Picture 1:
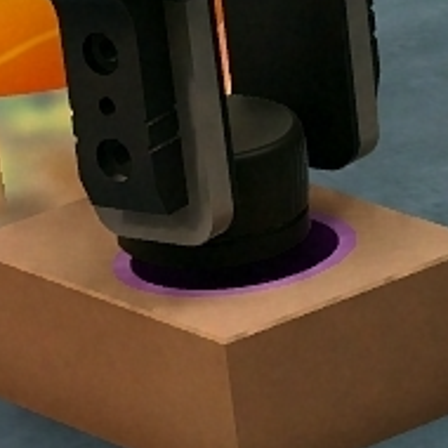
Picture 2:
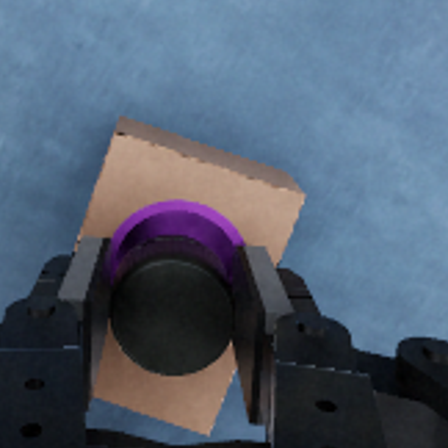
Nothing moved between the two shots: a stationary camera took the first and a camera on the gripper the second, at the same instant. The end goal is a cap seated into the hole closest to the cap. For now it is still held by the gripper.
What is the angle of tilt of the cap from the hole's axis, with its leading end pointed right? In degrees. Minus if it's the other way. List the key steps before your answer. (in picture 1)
Leading end at (213, 233)
10 mm back along its center line: (208, 170)
If it were straight, that would be at (205, 170)
The difference has a component of 3.1 px right
At about 6.75 px/mm, that's 3.1 / 6.75 = 0.5 mm
Its tail end leans asin(0.5 / 10) = 3° that way, so its leading end points left
So: -3
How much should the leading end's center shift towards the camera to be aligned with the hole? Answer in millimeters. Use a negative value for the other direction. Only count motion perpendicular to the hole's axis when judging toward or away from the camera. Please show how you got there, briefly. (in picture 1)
Picture 1: leading end at (213, 233), hole at (234, 251)
Picture 2: leading end at (171, 290), hole at (176, 270)
Let g be the gap along the axis, d the offset away from picture 1's camera, and s the offset to the right in picture 1
s ≈ -2.7 mm
In picture 1 it looks 3.1 mm out along the axis: 0.94 g + 0.34 d = 3.1
In picture 2 it looks -1.8 mm across the axis (right is positive): -0.85 d - 0.53 s = -1.8
Solving: g = 1.9 mm, d = 3.8 mm
So: 3.8
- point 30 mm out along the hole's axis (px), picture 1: (209, 60)
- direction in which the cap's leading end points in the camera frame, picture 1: [0.09, 0.93, 0.36]
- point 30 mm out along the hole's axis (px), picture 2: (181, 328)
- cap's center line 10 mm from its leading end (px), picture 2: (172, 306)
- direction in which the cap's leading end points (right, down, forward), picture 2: [0.05, -0.11, 0.99]
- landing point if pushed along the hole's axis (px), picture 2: (170, 287)
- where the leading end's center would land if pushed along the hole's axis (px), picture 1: (215, 245)
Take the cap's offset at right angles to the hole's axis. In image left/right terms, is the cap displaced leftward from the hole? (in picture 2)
Yes
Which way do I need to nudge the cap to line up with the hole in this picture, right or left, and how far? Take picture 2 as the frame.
Right, 1.7 mm
